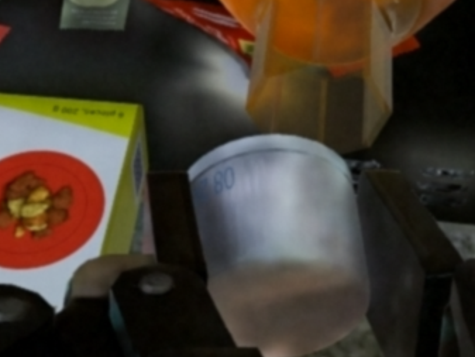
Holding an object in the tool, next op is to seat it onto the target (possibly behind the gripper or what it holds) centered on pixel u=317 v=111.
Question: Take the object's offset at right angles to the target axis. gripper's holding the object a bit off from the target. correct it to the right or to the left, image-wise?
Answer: to the right
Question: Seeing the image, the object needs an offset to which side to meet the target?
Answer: The right
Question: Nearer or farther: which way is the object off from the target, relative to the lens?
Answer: Farther
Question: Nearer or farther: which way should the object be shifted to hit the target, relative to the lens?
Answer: Nearer
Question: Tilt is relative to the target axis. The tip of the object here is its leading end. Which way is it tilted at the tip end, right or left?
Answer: left
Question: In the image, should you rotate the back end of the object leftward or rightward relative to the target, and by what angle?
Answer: Leftward, 10°
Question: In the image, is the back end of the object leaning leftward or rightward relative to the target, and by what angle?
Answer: Rightward, 10°
